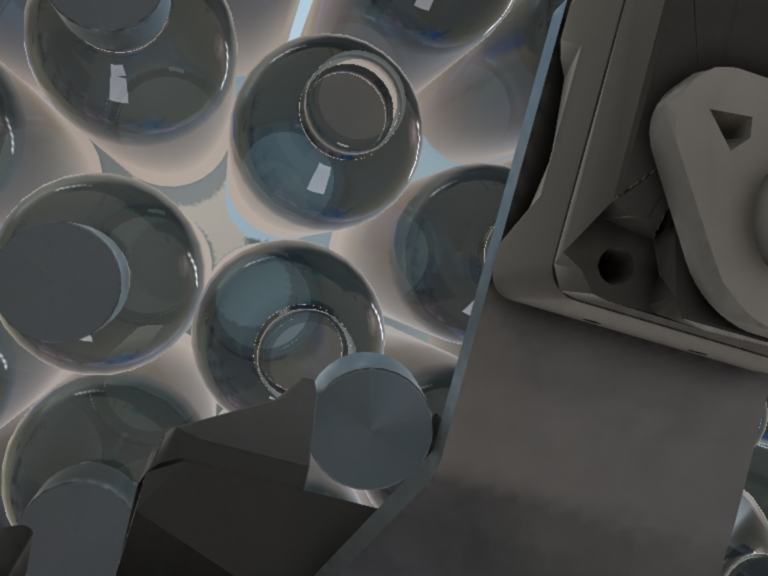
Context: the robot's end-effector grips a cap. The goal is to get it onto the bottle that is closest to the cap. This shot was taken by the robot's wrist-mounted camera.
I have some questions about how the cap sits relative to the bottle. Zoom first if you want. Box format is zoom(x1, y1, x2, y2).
zoom(210, 266, 520, 576)
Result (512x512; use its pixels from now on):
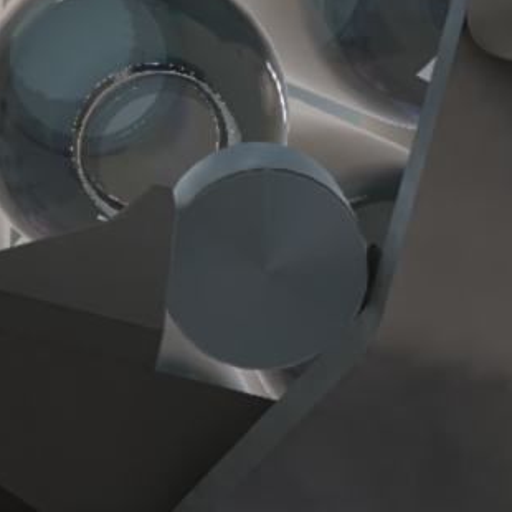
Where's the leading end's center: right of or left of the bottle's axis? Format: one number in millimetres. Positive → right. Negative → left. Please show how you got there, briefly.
Leading end at (256, 235), bottle at (164, 158)
Gap along the axis ≈ 11.4 mm
Pushed straight on, it lands at (243, 221)
Its miss has a component of 78.6 px right
Scale that way ≈ 6.48 px/mm
Offset = 78.6 / 6.48 = 12.1 mm
=> 12.1
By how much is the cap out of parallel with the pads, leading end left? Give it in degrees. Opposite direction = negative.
0
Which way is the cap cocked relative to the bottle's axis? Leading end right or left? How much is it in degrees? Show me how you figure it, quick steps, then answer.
Leading end at (256, 235)
10 mm back along its center line: (261, 256)
If it were straight, that would be at (269, 250)
The difference has a component of 7.6 px left
At about 7.12 px/mm, that's 7.6 / 7.12 = 1.1 mm
Its back end leans asin(1.1 / 10) = 6° that way, so its leading end points right
=> 6 deg right
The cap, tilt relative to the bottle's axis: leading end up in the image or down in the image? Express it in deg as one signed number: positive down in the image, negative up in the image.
-5
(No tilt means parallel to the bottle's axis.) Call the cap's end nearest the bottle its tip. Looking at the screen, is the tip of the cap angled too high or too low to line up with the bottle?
Too high
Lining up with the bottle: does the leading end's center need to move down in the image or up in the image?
Up
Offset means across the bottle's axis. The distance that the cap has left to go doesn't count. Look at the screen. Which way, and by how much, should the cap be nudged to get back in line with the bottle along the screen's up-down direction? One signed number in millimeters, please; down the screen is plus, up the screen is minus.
-10.1 mm
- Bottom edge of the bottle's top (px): (164, 238)
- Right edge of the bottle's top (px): (244, 155)
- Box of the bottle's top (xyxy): [83, 78, 243, 237]
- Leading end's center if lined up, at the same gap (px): (173, 169)
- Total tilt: 8 deg
